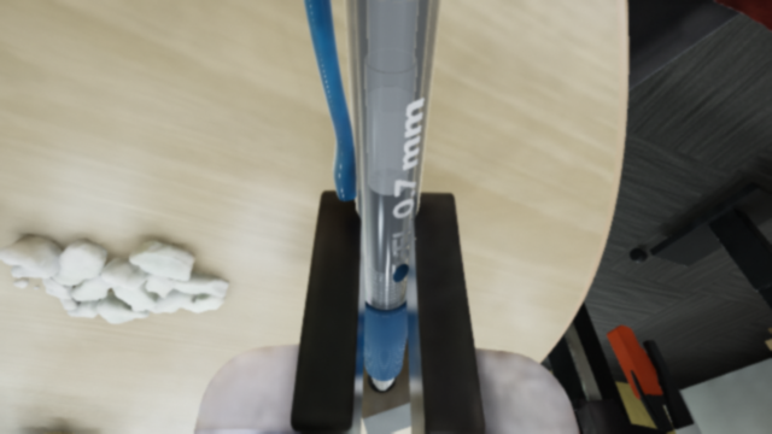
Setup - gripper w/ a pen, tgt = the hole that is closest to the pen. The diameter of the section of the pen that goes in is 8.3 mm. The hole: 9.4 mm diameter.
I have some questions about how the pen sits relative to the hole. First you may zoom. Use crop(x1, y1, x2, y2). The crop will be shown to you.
crop(320, 304, 450, 434)
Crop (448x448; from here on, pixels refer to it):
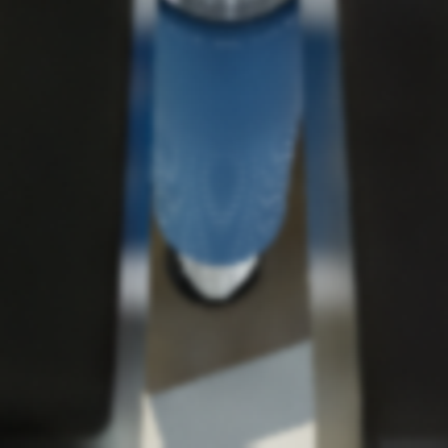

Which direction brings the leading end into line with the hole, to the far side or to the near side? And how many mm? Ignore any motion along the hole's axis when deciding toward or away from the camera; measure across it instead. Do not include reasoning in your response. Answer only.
far side, 3.2 mm

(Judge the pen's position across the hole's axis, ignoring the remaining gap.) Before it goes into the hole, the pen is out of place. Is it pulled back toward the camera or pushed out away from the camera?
Pulled back

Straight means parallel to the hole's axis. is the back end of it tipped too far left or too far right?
right

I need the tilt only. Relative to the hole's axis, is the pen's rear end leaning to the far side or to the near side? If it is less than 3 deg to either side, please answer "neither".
neither
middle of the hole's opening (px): (213, 254)
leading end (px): (216, 278)
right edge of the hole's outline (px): (262, 244)
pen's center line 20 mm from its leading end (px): (217, 192)
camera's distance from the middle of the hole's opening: 14.0 cm
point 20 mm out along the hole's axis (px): (199, 167)
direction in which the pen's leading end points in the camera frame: [-0.01, 0.66, 0.75]
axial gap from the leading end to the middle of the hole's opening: 2.6 mm
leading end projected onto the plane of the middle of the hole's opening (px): (218, 288)
